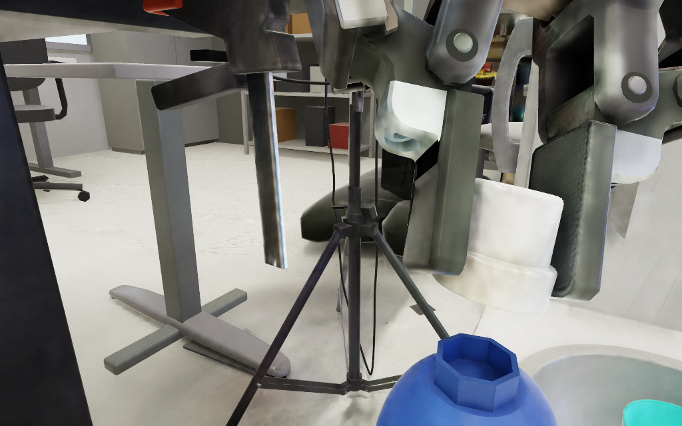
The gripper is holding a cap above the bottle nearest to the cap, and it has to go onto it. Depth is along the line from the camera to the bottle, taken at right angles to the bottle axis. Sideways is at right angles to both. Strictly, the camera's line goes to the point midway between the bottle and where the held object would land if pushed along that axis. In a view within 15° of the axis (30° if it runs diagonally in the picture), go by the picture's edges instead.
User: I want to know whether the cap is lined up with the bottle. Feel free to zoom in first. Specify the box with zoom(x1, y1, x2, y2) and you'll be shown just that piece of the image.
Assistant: zoom(322, 66, 682, 426)
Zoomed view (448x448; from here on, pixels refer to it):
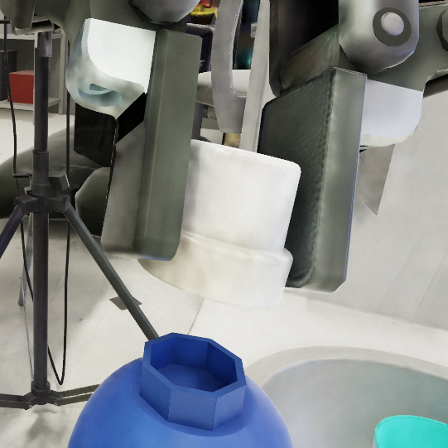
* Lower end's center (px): [204, 278]
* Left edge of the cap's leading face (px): [136, 257]
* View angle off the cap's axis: 75°
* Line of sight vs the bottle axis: 55°
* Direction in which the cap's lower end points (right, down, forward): [-0.21, 0.96, 0.17]
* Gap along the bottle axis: 17.8 mm
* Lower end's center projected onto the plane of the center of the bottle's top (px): [193, 362]
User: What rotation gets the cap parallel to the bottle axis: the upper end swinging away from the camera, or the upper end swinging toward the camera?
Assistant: Toward
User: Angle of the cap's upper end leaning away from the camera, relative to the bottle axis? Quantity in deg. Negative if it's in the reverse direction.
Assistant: 12
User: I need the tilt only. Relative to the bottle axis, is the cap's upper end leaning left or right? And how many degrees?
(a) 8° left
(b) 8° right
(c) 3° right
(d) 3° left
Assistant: b
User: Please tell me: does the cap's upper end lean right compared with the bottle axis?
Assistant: Yes
